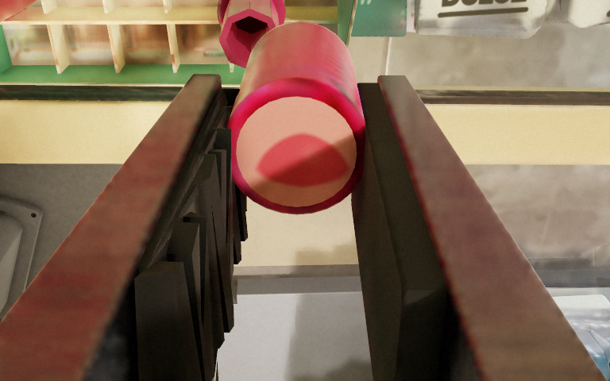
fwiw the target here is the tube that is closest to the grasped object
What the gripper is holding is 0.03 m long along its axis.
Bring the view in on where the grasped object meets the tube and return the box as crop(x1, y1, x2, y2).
crop(160, 0, 410, 250)
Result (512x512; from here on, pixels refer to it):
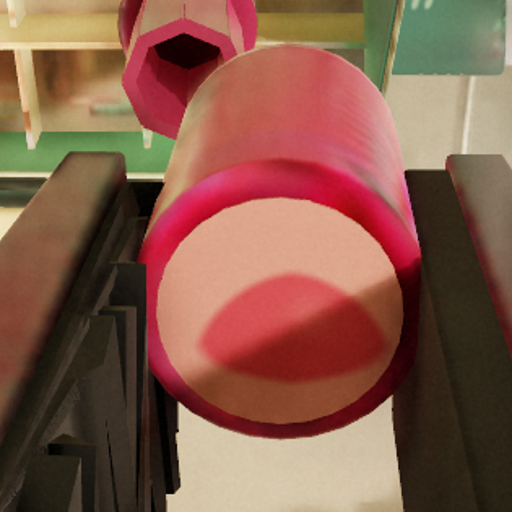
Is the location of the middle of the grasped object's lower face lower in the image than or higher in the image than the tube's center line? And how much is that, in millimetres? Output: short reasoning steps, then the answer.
Leading end at (288,153), tube at (185,82)
Gap along the axis ≈ 34.6 mm
Pushed straight on, it lands at (267,52)
Its miss has a component of 28.4 px toward the top of the picture
Scale that way ≈ 9.86 px/mm
Offset = 28.4 / 9.86 = 2.9 mm
=> higher, 2.9 mm
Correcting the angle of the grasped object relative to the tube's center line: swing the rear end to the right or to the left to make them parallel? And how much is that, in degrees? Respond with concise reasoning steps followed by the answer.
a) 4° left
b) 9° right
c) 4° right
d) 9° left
Leading end at (288,153)
30 mm back along its center line: (279,314)
If it were straight, that would be at (321,312)
The difference has a component of 41.0 px to the left
At about 17.84 px/mm, that's 41.0 / 17.84 = 2.3 mm
Its rear end leans asin(2.3 / 30) = 4° that way, so its leading end points to the right
=> c
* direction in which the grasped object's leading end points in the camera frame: [0.01, -0.47, 0.88]
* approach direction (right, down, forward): [-0.07, -0.46, 0.88]
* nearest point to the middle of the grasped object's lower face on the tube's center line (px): (180,191)
